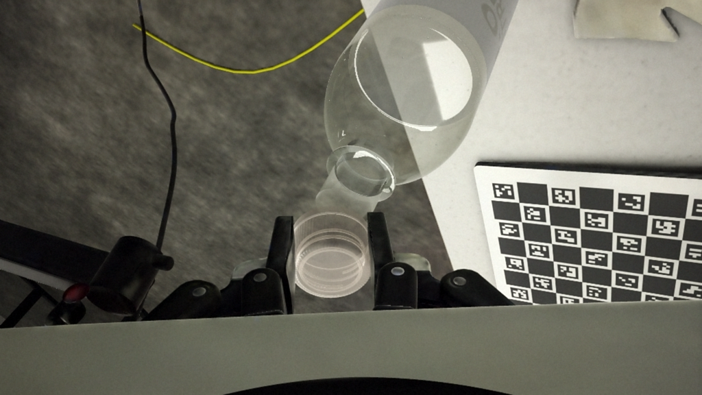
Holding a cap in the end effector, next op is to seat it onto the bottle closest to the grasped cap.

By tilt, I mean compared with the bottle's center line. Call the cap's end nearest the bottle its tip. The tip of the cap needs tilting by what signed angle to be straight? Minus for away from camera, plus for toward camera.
+17°
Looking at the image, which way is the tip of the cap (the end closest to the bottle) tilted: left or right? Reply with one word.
left
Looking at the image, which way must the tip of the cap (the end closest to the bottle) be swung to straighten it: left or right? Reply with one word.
right
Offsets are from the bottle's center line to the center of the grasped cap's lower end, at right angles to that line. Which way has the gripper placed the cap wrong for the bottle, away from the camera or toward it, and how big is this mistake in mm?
Away from the camera, 3.1 mm.
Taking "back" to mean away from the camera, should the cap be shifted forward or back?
forward
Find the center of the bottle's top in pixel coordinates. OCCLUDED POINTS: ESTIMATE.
[358, 178]
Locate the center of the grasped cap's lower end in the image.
[330, 236]
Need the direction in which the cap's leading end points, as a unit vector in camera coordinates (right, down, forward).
[-0.04, -0.63, 0.77]
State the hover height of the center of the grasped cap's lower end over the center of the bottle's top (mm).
30.4 mm
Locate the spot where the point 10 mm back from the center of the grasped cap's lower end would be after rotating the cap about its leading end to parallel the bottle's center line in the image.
[320, 255]
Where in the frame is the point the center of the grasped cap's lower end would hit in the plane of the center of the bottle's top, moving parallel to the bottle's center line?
[358, 183]
